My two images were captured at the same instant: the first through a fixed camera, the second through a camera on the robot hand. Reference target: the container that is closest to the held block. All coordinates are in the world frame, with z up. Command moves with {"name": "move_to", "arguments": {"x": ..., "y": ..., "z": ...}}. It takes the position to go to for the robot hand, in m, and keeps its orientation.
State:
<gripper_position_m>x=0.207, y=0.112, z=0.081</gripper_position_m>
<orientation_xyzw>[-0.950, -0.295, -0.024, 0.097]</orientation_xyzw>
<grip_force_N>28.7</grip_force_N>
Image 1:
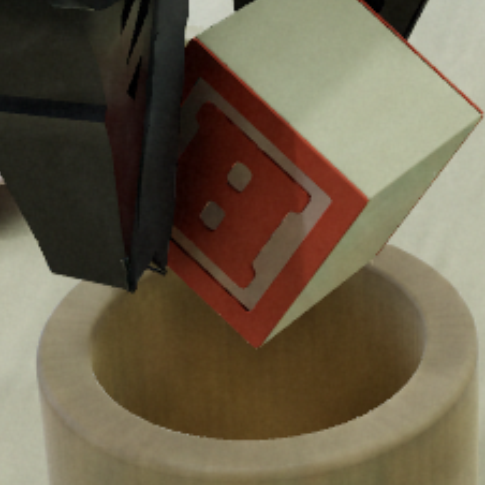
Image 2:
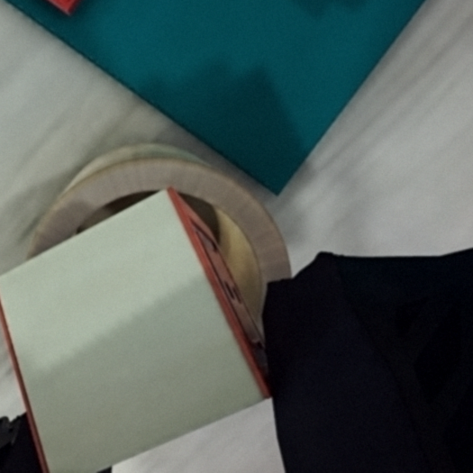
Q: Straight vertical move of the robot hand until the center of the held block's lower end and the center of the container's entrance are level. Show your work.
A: Now at x=0.207, y=0.112, z=0.081
Move by x=0.000, y=0.000, z=-0.017
x: 0.207 + 0.000 = 0.207
y: 0.112 + 0.000 = 0.112
z: 0.081 - 0.017 = 0.064
Answer: {"name": "move_to", "arguments": {"x": 0.207, "y": 0.112, "z": 0.064}}
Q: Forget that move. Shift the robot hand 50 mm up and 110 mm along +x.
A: {"name": "move_to", "arguments": {"x": 0.317, "y": 0.112, "z": 0.131}}
